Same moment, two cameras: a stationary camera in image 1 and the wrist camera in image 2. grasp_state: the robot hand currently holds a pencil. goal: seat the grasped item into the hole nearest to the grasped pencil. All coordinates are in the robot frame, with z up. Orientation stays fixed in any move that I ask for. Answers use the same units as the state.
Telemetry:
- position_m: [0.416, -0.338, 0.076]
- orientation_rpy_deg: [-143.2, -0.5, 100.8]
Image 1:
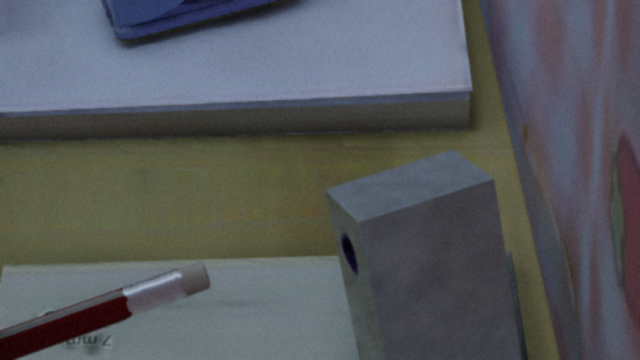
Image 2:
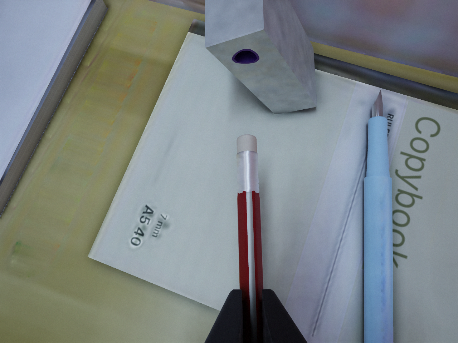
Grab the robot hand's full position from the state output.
[0.416, -0.338, 0.076]
